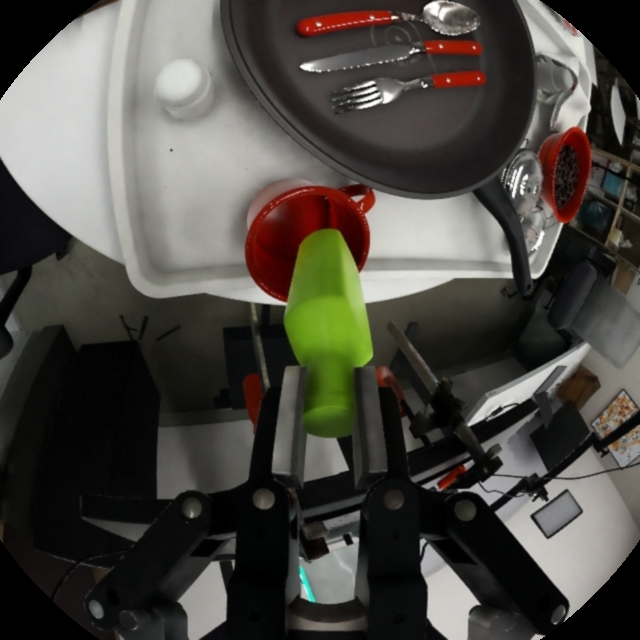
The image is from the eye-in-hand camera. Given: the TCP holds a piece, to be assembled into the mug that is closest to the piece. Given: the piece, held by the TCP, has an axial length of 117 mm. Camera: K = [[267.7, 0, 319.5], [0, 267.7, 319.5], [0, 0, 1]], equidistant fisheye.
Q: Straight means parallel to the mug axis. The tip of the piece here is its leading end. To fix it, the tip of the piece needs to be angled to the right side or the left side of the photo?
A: It needs to be angled to the left side.
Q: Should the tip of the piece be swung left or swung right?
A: It should be swung left.
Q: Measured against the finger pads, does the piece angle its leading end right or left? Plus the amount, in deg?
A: 0 degrees
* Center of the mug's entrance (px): (311, 251)
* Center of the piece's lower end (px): (330, 259)
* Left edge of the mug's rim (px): (252, 260)
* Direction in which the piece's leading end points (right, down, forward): [0.03, -0.62, 0.78]
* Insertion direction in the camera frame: [-0.30, -0.60, 0.74]
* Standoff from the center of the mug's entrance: 14.9 mm
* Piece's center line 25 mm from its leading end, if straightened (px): (344, 277)
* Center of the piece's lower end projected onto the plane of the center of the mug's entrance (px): (323, 250)
